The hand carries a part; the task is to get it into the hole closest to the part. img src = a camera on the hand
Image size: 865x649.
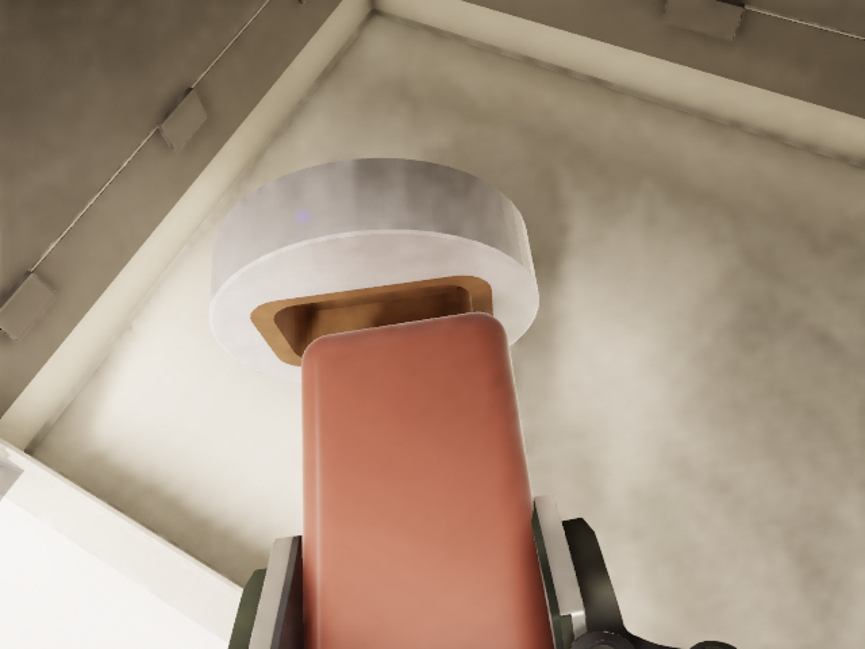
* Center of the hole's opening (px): [378, 325]
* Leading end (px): [408, 341]
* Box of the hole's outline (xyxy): [265, 281, 475, 363]
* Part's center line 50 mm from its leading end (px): [423, 523]
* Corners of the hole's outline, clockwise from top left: [265, 309], [469, 281], [475, 339], [301, 363]
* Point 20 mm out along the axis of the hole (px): [382, 386]
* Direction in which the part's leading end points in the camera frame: [-0.09, -0.89, 0.45]
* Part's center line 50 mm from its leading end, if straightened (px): [425, 523]
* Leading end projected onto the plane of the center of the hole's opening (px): [404, 301]
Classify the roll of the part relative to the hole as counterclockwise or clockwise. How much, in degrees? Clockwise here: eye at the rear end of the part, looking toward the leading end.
Counterclockwise, 3.3 degrees
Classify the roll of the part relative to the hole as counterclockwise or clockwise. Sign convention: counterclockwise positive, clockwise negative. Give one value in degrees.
+3.3
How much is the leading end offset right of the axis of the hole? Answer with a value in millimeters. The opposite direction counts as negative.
+8.3
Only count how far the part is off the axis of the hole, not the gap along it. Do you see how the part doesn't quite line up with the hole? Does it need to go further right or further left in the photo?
It needs to go further left.
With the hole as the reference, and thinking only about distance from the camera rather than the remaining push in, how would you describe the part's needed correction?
Further from the camera
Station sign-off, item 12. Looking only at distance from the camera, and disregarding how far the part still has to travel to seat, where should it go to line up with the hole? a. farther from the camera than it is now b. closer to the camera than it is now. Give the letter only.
a
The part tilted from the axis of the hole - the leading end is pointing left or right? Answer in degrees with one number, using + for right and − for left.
+0.4
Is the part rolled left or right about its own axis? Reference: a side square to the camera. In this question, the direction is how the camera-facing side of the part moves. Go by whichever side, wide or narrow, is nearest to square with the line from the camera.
Left
